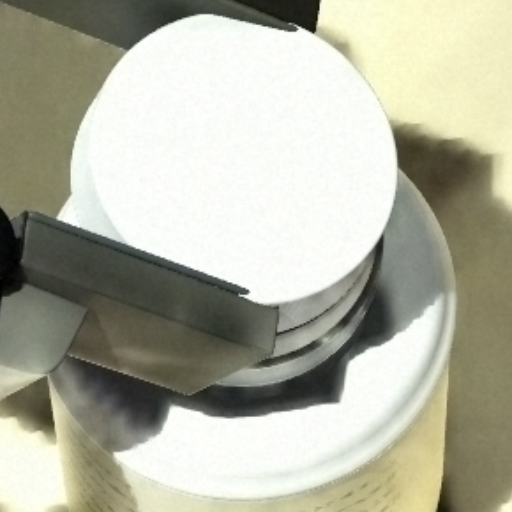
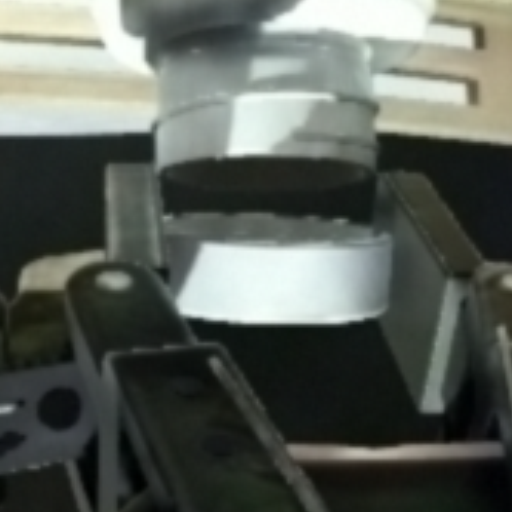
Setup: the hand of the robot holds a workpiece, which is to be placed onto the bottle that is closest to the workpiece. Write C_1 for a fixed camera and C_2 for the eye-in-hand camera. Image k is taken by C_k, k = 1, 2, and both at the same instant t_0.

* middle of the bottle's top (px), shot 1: [241, 216]
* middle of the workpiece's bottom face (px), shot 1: [226, 188]
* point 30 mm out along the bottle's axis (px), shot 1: [237, 116]
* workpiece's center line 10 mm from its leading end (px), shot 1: [243, 158]
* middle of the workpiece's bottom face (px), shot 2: [267, 227]
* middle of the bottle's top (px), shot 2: [266, 174]
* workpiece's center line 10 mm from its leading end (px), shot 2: [264, 290]
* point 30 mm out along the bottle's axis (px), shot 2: [266, 365]
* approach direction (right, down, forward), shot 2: [0.01, -1.00, 0.08]
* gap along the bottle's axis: 8.5 mm
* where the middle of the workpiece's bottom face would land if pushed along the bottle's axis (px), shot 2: [266, 172]
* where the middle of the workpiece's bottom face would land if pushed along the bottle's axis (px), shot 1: [227, 216]
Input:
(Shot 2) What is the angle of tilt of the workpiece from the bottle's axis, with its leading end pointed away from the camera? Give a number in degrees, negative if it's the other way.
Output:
-13.7
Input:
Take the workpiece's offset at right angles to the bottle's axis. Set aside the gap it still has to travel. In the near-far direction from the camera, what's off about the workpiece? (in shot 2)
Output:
It's too near the camera.
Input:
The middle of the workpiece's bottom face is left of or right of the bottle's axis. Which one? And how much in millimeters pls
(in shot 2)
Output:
right, 0.1 mm
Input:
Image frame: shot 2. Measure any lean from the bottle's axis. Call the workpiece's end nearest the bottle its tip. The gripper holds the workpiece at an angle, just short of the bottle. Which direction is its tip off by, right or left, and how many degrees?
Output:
Right, 2.4 degrees
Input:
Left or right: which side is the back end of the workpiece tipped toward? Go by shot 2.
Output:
Left
